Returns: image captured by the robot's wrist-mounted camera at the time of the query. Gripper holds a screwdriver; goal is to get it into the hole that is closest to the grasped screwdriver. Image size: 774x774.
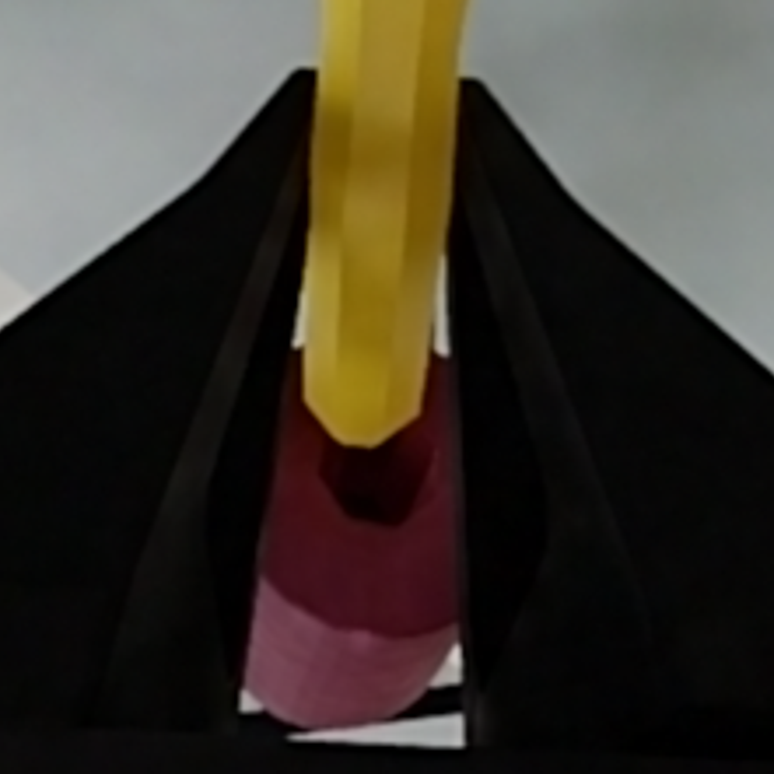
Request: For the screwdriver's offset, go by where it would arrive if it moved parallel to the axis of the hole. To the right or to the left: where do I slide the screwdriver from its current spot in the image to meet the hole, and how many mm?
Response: To the right, 5.5 mm

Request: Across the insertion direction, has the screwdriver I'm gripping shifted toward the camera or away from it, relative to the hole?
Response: It has shifted away from the camera.

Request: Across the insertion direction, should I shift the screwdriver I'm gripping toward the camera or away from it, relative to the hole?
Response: I should shift it toward the camera.

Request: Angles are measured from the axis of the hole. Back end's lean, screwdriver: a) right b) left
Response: b

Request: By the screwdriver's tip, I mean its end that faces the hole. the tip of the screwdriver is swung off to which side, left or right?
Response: right

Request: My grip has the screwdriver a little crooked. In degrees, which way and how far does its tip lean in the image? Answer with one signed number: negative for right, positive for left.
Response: -7.7°
